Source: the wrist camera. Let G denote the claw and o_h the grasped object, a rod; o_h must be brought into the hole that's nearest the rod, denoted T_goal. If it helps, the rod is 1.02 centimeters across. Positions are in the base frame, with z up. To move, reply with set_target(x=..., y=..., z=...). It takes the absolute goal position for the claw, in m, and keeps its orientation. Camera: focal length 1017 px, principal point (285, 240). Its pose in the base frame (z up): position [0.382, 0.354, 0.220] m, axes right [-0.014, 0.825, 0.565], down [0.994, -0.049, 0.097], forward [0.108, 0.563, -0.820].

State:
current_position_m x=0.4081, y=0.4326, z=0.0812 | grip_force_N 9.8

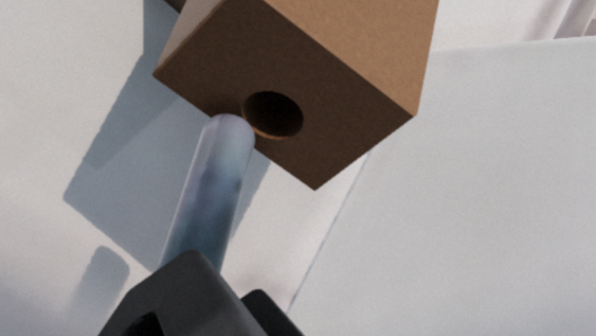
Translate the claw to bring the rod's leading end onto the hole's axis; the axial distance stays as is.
set_target(x=0.4064, y=0.4368, z=0.0886)
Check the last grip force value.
9.8 N
